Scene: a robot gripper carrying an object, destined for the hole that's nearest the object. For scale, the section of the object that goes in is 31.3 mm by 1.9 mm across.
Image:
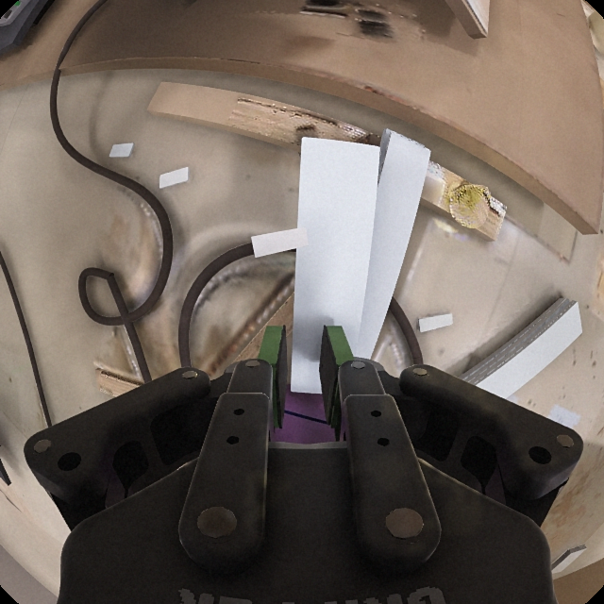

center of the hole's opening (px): (312, 419)
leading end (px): (319, 393)
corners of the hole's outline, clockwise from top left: (282, 409), (342, 425), (342, 428), (281, 412)
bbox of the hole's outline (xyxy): [281, 409, 342, 428]
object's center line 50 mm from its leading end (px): (327, 304)
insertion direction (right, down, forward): [-0.29, 0.93, 0.22]
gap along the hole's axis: 7.6 mm
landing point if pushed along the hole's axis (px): (315, 404)
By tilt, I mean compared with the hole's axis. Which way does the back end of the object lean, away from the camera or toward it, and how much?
Toward the camera, 8 degrees.
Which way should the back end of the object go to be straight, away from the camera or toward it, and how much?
Away from the camera, 8 degrees.
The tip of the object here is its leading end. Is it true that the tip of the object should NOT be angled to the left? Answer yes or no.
no
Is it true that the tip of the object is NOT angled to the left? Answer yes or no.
yes
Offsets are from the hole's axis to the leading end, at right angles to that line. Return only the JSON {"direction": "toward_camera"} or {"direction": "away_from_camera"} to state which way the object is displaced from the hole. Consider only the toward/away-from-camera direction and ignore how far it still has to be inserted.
{"direction": "away_from_camera"}
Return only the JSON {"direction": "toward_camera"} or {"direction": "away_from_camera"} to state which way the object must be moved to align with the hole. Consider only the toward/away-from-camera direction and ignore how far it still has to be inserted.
{"direction": "toward_camera"}
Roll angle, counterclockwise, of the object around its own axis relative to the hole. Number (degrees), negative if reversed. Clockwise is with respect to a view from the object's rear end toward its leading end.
2
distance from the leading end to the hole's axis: 14.3 mm
